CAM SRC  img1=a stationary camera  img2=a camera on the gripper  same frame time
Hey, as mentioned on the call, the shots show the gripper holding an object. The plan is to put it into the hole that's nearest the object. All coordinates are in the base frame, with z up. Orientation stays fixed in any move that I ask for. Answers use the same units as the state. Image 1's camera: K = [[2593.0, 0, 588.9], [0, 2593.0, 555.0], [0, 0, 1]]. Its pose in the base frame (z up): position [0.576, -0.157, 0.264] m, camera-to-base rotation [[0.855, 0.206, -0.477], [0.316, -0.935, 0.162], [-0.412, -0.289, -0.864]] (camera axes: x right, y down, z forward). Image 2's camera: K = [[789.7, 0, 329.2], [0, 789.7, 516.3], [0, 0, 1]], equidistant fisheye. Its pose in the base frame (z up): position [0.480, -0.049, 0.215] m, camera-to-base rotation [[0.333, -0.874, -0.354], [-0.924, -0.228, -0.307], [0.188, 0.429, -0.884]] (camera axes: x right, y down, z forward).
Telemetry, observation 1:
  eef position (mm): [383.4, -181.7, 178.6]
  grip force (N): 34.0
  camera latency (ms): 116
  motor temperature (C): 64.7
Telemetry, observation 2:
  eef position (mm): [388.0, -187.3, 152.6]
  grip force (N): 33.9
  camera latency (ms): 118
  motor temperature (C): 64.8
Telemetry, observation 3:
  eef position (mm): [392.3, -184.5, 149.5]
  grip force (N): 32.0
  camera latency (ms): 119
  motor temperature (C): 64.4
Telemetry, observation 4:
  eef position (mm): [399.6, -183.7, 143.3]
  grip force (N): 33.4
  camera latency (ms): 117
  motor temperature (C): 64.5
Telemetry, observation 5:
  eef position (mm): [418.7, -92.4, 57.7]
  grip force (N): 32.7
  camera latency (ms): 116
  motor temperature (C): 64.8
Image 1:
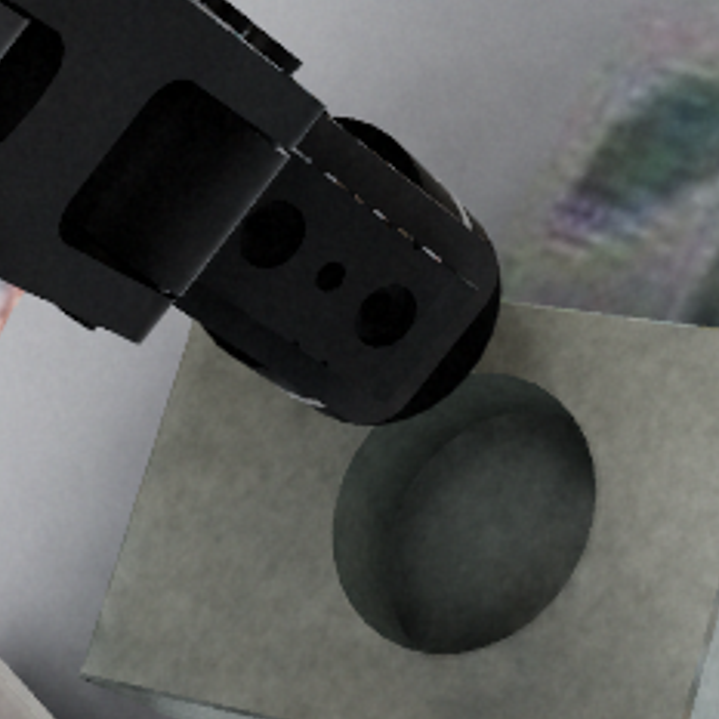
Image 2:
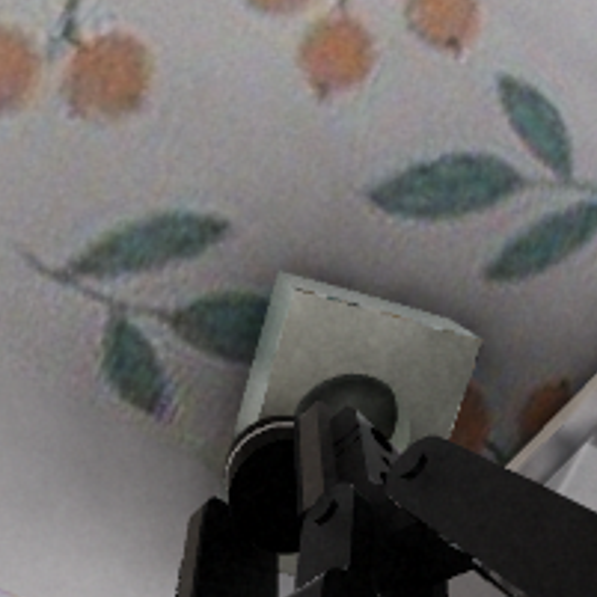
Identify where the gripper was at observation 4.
[399.6, -183.7, 143.3]
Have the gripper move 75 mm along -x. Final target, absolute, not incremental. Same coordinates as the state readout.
[343.7, -92.4, 57.7]
